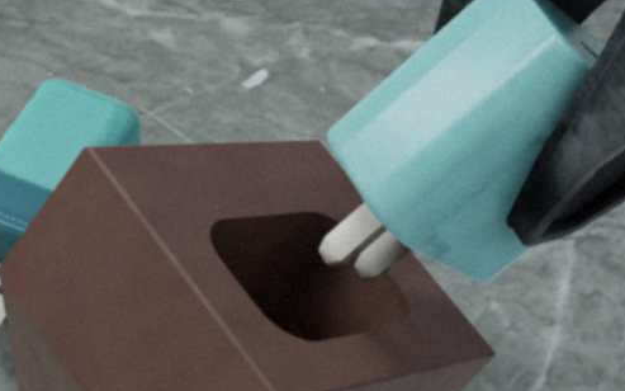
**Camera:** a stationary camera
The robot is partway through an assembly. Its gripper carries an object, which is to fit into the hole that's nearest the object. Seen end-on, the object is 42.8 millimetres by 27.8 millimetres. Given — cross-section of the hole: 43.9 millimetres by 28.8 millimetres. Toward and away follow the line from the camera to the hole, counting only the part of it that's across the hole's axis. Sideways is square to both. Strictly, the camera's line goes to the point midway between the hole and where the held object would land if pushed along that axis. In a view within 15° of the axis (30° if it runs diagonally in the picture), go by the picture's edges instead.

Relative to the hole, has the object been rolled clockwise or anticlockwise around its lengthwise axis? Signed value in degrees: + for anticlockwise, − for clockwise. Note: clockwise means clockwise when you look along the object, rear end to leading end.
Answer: -11

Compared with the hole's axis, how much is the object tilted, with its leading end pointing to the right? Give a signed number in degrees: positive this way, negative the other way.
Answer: -9

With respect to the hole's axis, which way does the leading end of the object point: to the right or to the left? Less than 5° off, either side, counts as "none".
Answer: left

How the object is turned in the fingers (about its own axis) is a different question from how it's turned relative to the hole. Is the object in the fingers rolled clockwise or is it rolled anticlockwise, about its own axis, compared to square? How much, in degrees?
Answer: 2° clockwise

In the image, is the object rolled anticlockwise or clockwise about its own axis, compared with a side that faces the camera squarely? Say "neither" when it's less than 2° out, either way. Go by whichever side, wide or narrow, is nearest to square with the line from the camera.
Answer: clockwise

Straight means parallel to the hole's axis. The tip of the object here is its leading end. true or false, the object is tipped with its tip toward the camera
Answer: true
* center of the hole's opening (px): (313, 273)
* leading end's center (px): (341, 267)
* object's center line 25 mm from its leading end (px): (446, 177)
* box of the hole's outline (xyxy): [211, 211, 409, 341]
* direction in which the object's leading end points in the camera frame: [-0.71, 0.63, 0.31]
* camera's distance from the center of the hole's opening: 30.5 cm
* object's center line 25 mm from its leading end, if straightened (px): (425, 169)
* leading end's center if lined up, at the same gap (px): (326, 257)
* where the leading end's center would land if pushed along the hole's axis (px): (328, 282)
